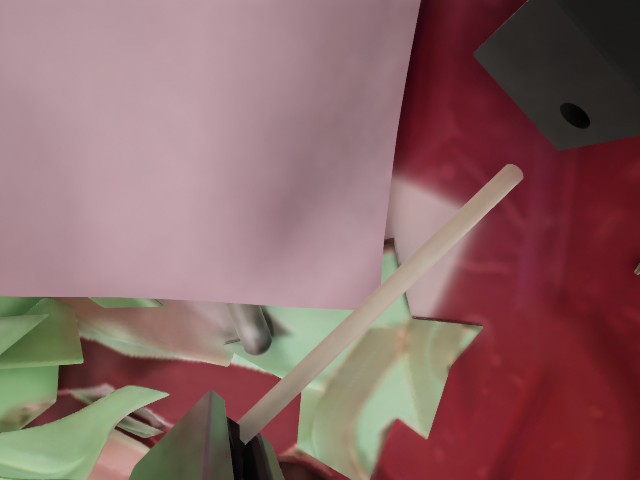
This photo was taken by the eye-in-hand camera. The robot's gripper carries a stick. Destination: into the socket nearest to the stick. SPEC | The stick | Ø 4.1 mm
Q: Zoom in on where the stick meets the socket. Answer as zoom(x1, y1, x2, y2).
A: zoom(400, 60, 640, 300)
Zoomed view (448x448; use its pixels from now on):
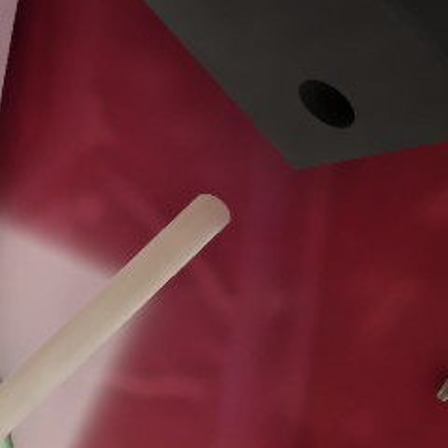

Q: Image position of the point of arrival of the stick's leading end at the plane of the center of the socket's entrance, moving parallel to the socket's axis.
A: [325, 105]

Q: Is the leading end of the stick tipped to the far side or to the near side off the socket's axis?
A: Far side

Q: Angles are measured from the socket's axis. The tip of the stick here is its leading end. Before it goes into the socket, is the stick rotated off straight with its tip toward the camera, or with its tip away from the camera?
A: It's rotated with its tip away from the camera.

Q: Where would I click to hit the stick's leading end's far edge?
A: [209, 213]

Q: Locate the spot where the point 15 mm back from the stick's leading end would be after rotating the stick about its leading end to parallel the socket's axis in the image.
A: [111, 304]

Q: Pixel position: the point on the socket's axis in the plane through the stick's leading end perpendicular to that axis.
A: [216, 205]

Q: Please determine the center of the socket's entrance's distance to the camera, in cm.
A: 9.9 cm

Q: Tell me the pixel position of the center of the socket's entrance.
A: [326, 104]

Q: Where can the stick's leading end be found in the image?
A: [216, 206]

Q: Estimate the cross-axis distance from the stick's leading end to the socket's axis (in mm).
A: 0.3 mm
